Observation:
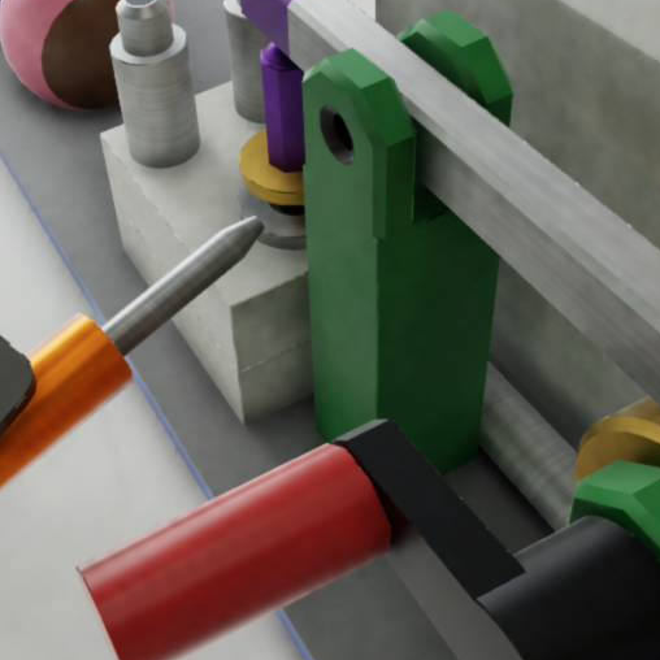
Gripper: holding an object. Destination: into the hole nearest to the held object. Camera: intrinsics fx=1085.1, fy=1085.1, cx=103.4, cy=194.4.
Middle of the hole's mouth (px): [336, 135]
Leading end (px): [258, 222]
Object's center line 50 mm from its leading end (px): [23, 414]
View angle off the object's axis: 70 degrees
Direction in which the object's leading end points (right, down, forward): [0.77, -0.59, 0.25]
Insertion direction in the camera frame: [0.91, -0.37, 0.20]
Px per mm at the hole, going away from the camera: 2.5
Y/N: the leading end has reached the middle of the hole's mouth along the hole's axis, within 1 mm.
No
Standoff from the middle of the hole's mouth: 16.5 mm
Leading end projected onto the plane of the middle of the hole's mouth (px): [343, 186]
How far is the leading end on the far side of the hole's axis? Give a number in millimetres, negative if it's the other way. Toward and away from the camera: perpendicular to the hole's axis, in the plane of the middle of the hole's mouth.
5.7
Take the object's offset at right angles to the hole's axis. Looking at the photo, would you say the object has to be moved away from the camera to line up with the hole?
No
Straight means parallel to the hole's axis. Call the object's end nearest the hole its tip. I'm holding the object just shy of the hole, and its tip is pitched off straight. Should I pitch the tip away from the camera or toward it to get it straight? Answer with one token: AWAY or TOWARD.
TOWARD
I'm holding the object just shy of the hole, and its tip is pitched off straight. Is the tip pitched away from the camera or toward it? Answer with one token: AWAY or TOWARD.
AWAY
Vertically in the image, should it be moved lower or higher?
Higher
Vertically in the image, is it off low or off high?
Low
